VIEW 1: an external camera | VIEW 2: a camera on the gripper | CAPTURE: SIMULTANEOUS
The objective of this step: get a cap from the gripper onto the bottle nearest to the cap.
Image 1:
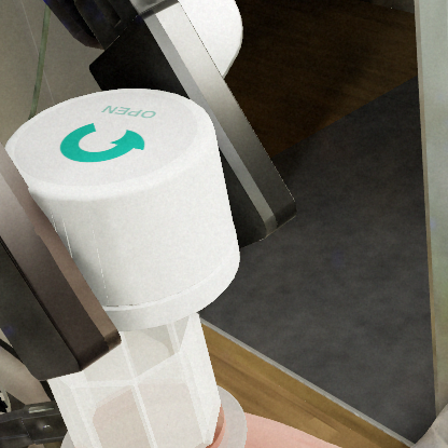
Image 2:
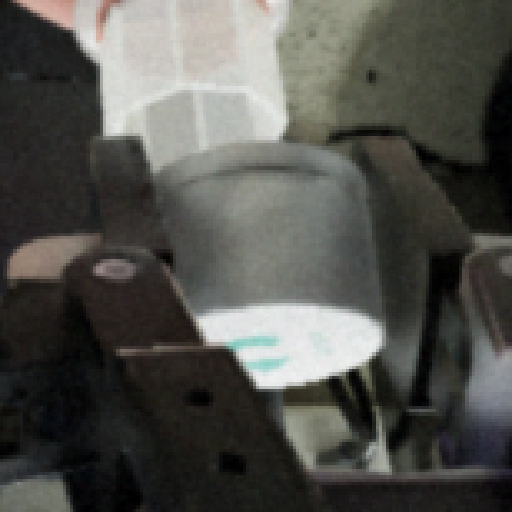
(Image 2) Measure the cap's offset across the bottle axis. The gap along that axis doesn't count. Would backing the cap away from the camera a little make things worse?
Yes
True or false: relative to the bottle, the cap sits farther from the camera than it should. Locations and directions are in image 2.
True
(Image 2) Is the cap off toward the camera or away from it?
away
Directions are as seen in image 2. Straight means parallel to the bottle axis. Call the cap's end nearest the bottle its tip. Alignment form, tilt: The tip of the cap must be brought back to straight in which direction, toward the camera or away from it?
The tip must be brought back 4° away from the camera.
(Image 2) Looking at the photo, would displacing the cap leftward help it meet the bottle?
Yes
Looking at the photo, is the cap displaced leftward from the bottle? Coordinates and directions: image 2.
No
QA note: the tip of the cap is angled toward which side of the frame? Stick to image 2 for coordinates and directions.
Right
